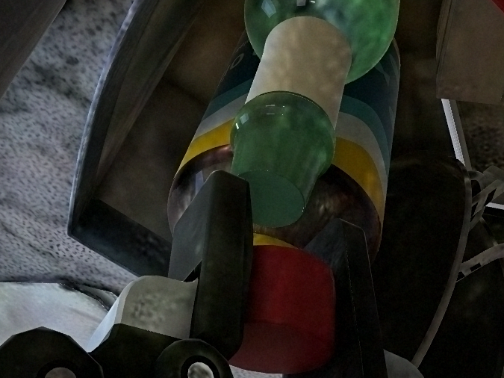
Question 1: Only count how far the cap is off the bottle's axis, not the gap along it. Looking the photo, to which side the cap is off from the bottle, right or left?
Right
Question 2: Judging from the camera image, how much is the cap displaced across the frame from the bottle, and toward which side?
5.9 mm toward the right
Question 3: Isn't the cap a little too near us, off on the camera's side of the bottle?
Yes
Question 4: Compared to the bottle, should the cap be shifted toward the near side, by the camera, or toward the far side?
Toward the far side, 3.3 mm.
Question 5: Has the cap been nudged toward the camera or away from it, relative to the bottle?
Toward it
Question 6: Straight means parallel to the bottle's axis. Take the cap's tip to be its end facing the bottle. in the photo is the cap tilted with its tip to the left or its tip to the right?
left
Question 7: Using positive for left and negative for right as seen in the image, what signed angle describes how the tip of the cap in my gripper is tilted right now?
8°
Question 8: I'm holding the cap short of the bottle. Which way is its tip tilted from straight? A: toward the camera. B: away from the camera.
A
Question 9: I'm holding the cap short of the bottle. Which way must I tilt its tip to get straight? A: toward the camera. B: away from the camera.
B
